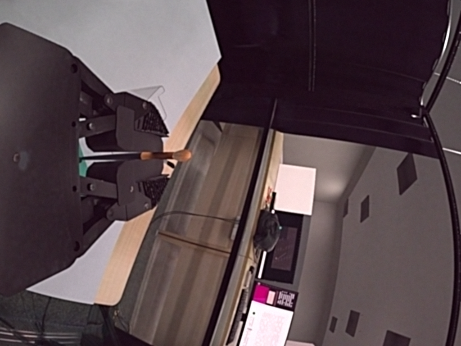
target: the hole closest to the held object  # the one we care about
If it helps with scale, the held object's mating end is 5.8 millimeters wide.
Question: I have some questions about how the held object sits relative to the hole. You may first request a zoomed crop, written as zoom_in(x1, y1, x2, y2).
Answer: zoom_in(30, 120, 130, 220)
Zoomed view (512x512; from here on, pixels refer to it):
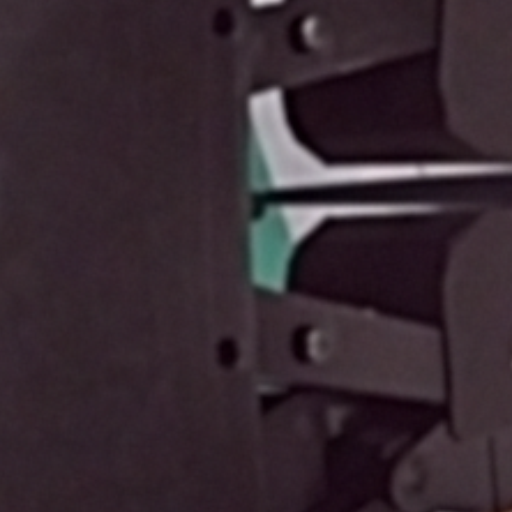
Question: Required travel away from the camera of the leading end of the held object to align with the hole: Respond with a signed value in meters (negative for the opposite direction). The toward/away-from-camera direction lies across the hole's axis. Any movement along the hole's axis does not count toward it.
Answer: 0.0006
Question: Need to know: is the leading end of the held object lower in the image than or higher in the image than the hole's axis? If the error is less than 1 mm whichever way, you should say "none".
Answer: Higher
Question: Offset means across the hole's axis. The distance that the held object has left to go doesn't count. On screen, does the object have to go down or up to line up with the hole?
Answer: Down
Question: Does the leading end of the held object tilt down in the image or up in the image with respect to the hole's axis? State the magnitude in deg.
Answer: 6 degrees down
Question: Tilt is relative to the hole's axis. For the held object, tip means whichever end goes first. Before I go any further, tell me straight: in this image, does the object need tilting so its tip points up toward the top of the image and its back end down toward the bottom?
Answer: Yes
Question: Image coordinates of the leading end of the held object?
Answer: [264, 197]
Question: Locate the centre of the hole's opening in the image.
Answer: [254, 206]
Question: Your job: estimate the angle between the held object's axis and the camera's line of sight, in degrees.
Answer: 33
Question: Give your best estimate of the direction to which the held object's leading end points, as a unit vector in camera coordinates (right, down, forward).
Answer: [-0.95, -0.02, 0.30]
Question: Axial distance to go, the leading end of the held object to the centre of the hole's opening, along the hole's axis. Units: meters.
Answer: 0.0050 m
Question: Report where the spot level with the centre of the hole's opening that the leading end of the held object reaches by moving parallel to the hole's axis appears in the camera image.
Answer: [254, 195]
